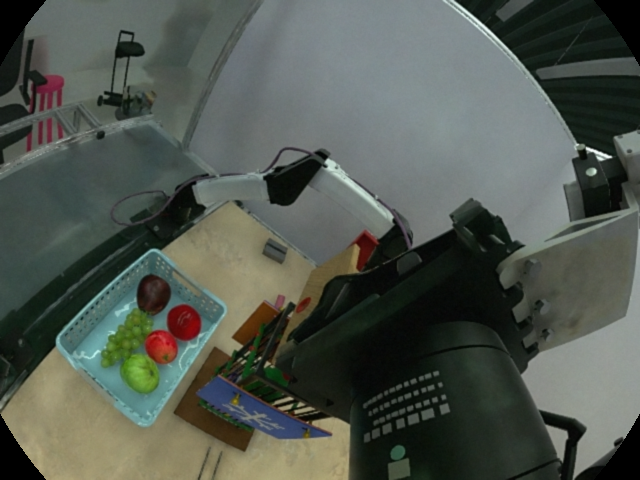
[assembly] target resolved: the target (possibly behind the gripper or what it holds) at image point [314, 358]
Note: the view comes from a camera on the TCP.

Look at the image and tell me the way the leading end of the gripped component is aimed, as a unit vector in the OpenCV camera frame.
[-0.71, 0.50, 0.50]
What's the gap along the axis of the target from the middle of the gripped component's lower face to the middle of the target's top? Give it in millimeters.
37.7 mm
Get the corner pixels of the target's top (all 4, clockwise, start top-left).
(290, 300), (356, 343), (341, 417), (254, 374)
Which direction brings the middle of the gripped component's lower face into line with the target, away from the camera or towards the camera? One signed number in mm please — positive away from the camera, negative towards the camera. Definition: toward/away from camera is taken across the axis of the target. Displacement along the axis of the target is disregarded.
+0.4
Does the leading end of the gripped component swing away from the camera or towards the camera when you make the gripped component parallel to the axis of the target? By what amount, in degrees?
away, 7.3 degrees
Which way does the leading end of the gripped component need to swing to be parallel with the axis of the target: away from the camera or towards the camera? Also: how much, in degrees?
away, 7.3 degrees
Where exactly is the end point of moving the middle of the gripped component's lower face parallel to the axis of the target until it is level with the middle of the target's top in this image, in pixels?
(313, 357)
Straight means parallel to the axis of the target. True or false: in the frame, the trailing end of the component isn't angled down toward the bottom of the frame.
False
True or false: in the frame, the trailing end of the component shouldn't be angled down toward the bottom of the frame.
True
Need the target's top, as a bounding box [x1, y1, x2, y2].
[254, 300, 356, 417]
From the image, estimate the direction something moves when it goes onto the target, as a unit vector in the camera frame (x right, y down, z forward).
[-0.56, 0.62, 0.55]
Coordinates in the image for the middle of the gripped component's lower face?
(336, 345)
